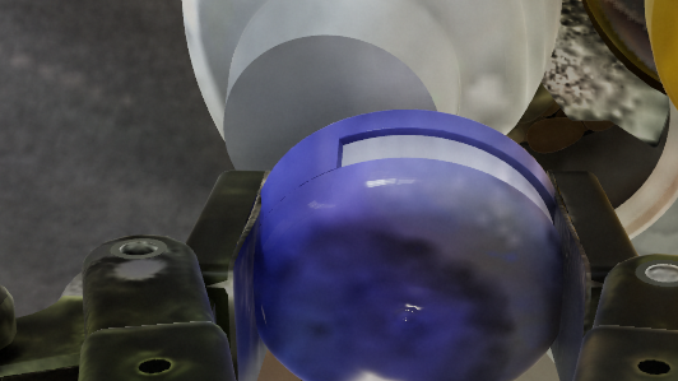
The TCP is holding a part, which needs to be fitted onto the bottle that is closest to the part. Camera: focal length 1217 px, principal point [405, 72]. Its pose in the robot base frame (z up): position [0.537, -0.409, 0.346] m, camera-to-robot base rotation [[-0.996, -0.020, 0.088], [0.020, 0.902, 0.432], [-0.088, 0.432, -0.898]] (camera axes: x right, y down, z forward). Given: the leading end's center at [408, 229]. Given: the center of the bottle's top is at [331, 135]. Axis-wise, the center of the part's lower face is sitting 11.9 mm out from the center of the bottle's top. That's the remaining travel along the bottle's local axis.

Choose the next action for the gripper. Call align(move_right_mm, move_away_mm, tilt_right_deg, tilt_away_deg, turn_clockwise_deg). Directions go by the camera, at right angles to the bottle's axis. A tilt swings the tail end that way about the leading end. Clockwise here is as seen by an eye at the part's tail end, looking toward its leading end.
align(-12.9, -4.4, -6, -9, 0)
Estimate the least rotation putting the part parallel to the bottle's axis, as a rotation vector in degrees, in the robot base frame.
[10, 4, 0]
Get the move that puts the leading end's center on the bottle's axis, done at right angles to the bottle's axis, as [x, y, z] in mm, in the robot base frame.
[11.6, -7.1, 0.0]
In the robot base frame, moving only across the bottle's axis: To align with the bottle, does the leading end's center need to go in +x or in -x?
+x
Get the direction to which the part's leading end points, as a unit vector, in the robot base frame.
[0.07, -0.17, -0.98]
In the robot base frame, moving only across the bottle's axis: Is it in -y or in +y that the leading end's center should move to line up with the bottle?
-y
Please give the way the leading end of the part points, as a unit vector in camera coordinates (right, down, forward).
[0.01, -0.58, 0.81]
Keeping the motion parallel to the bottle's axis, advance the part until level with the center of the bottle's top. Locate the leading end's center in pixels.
[415, 182]
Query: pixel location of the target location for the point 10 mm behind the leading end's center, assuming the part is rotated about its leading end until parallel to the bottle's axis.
[401, 273]
